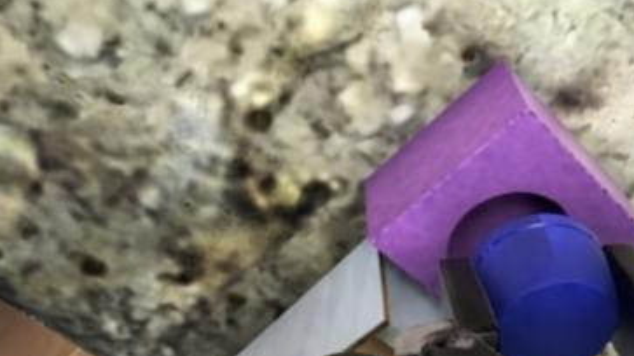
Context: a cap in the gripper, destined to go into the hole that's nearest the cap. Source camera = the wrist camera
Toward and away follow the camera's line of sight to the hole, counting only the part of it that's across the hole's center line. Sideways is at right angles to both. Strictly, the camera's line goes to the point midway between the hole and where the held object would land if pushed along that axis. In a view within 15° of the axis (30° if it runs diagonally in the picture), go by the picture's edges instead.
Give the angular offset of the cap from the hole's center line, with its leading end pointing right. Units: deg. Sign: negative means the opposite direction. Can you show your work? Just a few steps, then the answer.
Leading end at [533, 269]
20 mm back along its center line: [555, 325]
If it were straight, that would be at [554, 325]
The difference has a component of 0.1 px right
At about 4.84 px/mm, that's 0.1 / 4.84 = 0.0 mm
Its tail end leans asin(0.0 / 20) = 0° that way
Final answer: 0
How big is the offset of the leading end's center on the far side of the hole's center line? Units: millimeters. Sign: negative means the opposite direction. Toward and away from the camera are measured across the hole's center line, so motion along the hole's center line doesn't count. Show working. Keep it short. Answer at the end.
Leading end at [533, 269], hole at [511, 248]
Gap along the axis ≈ 14.7 mm
Pushed straight in, it lands at [520, 234]
Its miss has a component of 10.1 px to the near side
Scale that way ≈ 3.25 px/mm
Offset = 10.1 / 3.25 = 3.1 mm
Final answer: -3.1
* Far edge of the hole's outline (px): [528, 295]
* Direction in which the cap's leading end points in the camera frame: [-0.08, -0.53, 0.84]
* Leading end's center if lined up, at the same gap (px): [523, 283]
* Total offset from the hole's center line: 4.5 mm
